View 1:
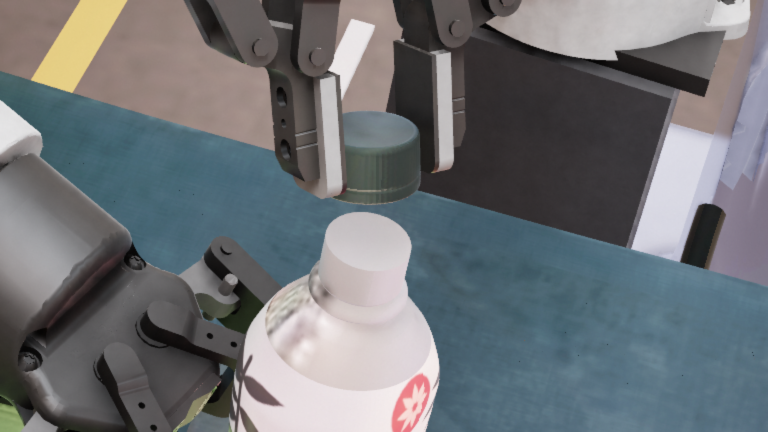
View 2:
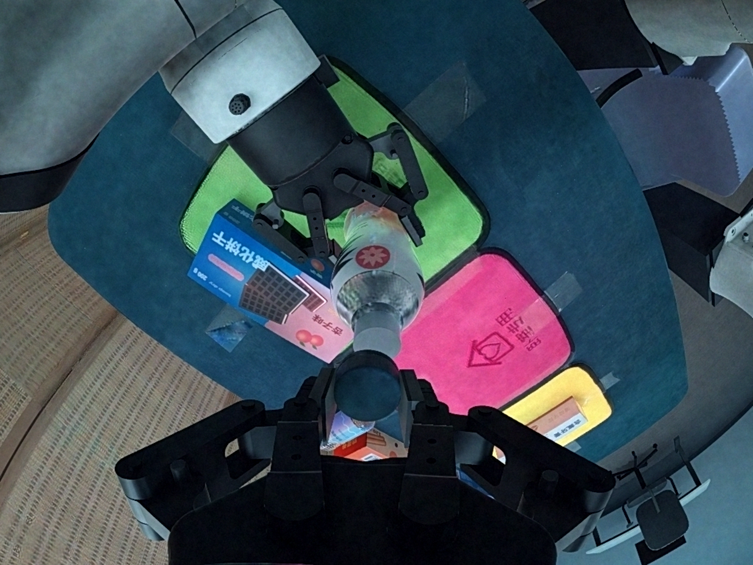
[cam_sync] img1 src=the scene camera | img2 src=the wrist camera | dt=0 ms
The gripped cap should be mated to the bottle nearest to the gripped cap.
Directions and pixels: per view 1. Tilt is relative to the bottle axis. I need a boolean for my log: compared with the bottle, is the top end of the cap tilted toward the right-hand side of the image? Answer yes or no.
no
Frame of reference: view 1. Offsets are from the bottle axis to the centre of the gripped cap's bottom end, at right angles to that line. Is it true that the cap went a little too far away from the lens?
No
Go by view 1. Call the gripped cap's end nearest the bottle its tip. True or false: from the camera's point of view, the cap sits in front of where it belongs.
True
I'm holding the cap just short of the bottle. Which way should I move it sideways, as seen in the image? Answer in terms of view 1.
Right.
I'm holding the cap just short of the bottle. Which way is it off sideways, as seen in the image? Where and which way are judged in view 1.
Left.
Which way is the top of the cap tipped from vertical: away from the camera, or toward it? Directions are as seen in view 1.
away
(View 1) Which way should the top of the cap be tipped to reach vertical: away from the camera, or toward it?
toward
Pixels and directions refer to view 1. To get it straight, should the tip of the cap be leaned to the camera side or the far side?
Lean it 14° to the far side.
